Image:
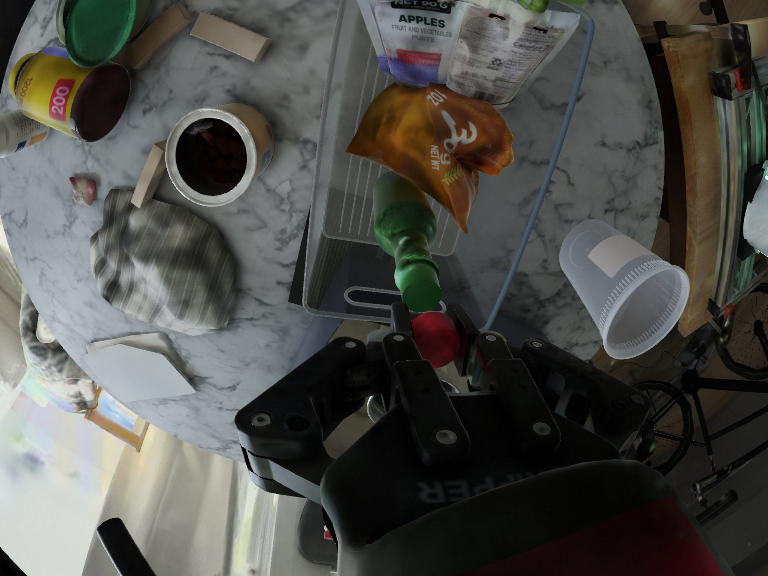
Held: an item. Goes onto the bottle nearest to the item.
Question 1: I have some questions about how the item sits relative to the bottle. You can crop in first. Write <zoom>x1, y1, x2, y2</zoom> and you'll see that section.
<zoom>360, 270, 470, 380</zoom>
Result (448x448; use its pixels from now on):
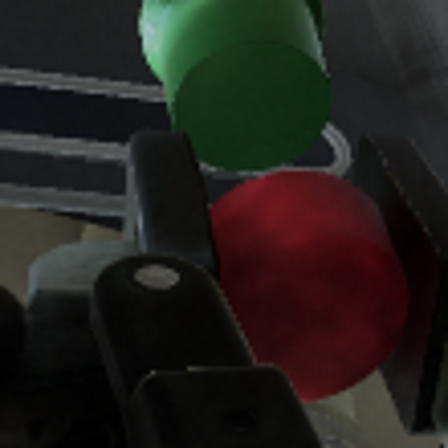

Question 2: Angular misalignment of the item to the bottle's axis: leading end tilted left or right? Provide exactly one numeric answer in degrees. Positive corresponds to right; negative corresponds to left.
-3

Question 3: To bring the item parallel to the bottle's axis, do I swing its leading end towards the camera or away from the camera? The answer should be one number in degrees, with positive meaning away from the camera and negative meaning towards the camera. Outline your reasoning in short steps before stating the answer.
Leading end at (286, 255)
10 mm back along its center line: (301, 306)
If it were straight, that would be at (299, 314)
The difference has a component of 6.8 px towards the camera
At about 6.22 px/mm, that's 6.8 / 6.22 = 1.1 mm
Its rear end leans asin(1.1 / 10) = 6° that way, so its leading end points away from the camera
Answer: -6

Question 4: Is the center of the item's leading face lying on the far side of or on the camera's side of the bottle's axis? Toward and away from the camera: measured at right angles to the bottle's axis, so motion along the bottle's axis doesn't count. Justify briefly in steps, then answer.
Leading end at (286, 255), bottle at (252, 109)
Gap along the axis ≈ 23.0 mm
Pushed straight on, it lands at (259, 137)
Its miss has a component of 28.8 px away from the camera
Scale that way ≈ 6.11 px/mm
Offset = 28.8 / 6.11 = 4.7 mm
Answer: far side
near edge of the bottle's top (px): (236, 42)
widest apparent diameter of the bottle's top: 163 px
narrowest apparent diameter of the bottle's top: 131 px
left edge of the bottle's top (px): (171, 128)
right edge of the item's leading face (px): (384, 229)
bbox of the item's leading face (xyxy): [185, 168, 385, 334]
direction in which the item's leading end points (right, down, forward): [-0.06, -0.46, 0.88]
